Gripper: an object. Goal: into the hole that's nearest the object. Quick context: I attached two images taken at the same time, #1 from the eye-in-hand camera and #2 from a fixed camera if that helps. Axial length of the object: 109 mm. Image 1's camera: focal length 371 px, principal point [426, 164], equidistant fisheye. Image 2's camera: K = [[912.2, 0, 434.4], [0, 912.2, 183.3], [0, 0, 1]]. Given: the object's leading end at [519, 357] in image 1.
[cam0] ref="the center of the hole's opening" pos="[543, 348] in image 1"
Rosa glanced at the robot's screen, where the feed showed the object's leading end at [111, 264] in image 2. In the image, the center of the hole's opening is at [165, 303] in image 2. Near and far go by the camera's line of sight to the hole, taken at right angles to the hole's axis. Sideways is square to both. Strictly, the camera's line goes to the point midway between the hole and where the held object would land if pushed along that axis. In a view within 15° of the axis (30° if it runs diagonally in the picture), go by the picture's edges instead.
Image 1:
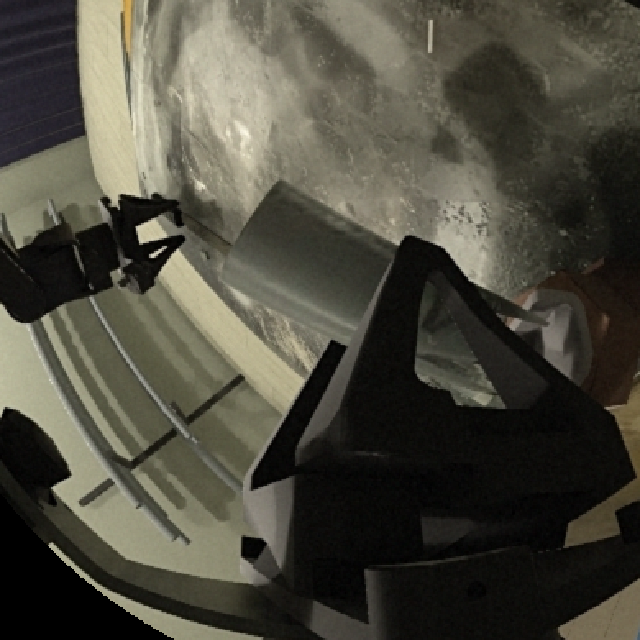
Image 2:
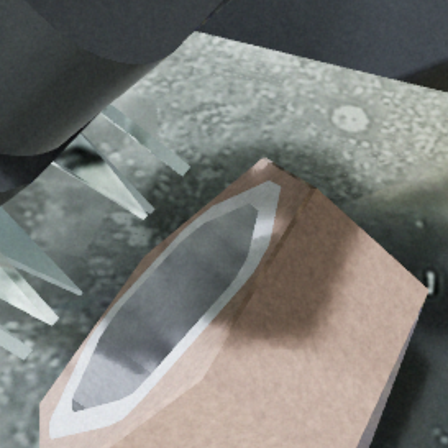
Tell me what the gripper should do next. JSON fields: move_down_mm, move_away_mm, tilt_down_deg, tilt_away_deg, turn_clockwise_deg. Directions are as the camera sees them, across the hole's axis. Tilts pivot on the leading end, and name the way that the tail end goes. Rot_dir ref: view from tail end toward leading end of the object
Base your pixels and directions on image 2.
{"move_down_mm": -0.2, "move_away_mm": 4.4, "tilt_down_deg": -2, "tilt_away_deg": -11, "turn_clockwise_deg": 0}
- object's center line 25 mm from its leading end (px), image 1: [468, 338]
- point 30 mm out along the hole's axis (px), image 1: [484, 341]
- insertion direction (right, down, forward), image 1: [0.88, 0.34, 0.32]
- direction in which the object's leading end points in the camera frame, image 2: [0.75, 0.62, 0.23]
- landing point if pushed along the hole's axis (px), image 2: [170, 309]
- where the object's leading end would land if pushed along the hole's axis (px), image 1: [541, 358]
